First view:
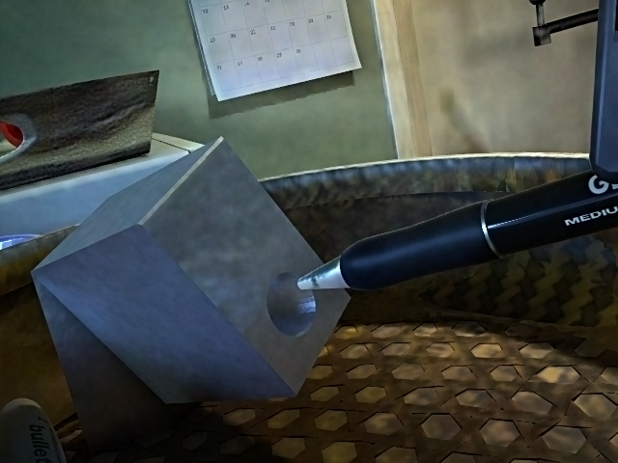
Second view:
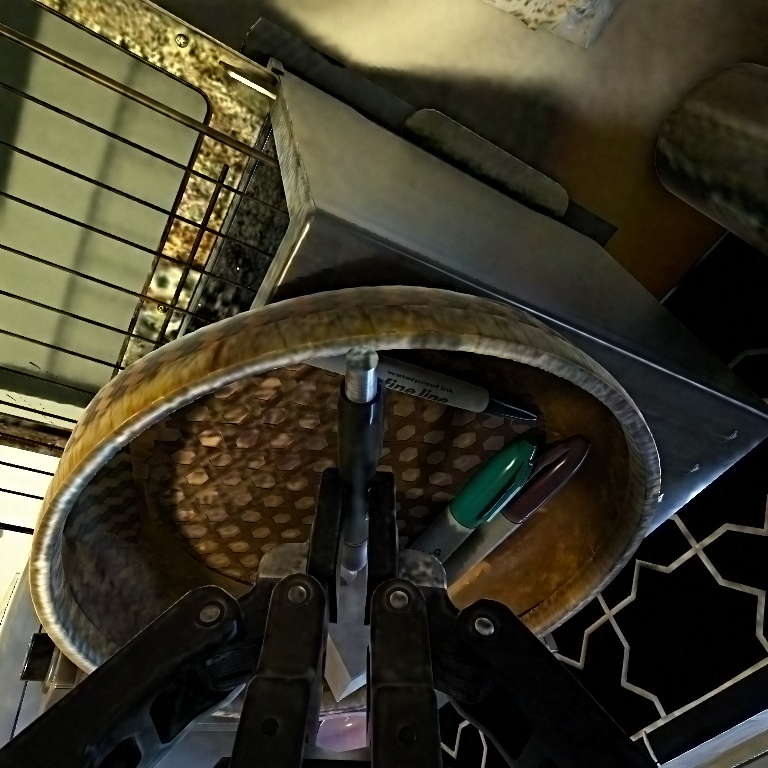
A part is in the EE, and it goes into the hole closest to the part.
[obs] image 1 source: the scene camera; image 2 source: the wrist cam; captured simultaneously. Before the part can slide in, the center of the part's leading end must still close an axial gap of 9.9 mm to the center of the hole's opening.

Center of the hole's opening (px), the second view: (339, 567)
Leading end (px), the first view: (301, 283)
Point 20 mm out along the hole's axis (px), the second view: (344, 551)
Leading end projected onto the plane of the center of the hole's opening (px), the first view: (273, 290)
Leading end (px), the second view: (352, 571)
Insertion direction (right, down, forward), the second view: [-0.16, 0.58, 0.80]
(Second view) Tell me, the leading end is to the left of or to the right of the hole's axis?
Right
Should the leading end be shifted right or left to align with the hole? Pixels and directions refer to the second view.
Left
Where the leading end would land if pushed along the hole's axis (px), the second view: (349, 578)
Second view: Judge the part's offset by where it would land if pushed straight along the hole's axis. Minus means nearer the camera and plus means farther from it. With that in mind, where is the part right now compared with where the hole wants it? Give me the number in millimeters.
-3.0 mm
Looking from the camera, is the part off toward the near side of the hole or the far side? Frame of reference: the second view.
Near side
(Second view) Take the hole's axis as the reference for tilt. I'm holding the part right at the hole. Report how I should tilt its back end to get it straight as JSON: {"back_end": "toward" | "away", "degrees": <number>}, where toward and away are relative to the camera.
{"back_end": "away", "degrees": 3}
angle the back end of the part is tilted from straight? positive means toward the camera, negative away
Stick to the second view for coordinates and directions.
+3°
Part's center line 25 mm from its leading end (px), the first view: (392, 258)
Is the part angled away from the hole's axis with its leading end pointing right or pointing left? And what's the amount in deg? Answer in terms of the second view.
5 deg right
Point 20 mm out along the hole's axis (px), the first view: (352, 291)
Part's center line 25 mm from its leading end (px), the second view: (353, 551)
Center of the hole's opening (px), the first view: (291, 303)
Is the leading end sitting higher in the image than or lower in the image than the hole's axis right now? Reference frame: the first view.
Higher
